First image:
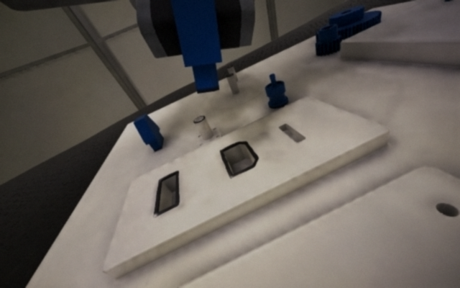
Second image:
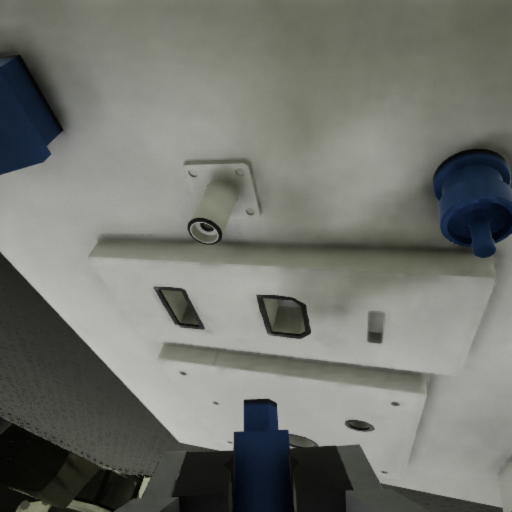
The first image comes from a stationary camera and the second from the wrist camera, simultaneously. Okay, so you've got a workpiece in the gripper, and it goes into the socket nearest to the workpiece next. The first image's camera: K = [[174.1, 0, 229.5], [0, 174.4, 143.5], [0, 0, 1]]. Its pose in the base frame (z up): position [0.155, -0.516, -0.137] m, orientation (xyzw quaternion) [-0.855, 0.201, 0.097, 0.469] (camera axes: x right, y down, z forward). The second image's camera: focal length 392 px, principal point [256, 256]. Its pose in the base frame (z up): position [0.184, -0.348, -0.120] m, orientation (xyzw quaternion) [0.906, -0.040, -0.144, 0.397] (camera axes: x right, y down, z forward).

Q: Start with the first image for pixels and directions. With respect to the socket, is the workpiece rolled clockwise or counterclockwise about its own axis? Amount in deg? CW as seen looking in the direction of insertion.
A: 8° clockwise

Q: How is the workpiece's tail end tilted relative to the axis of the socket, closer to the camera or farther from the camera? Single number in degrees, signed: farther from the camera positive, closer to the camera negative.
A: 7

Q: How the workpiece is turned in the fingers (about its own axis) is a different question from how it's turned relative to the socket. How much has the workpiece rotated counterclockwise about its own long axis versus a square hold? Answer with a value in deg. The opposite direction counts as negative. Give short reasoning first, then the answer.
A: Across its leading end, its midline runs from [199, 90] to [218, 87]
Square in the fingers, that would run from [199, 90] to [218, 87]
So it's rolled about 0°
Final answer: 0

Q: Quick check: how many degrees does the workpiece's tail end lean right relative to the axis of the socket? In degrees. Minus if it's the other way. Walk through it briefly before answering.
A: Leading end at [208, 88]
20 mm back along its center line: [199, 29]
If it were straight, that would be at [183, 32]
The difference has a component of 15.7 px right
At about 2.96 px/mm, that's 15.7 / 2.96 = 5.3 mm
Its tail end leans asin(5.3 / 20) = 15° that way, so its leading end points left
Final answer: 15

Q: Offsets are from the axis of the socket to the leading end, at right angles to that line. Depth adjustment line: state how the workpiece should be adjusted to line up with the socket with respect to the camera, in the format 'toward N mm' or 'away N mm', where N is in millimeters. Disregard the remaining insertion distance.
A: toward 4.5 mm
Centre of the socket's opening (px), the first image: [238, 156]
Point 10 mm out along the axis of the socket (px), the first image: [230, 139]
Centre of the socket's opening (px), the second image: [284, 318]
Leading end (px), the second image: [261, 416]
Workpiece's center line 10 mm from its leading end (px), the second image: [262, 457]
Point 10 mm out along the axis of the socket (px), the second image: [278, 346]
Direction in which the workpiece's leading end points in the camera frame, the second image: [-0.02, -0.64, 0.77]
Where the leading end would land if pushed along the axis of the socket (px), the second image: [284, 310]
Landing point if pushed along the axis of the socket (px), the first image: [236, 150]
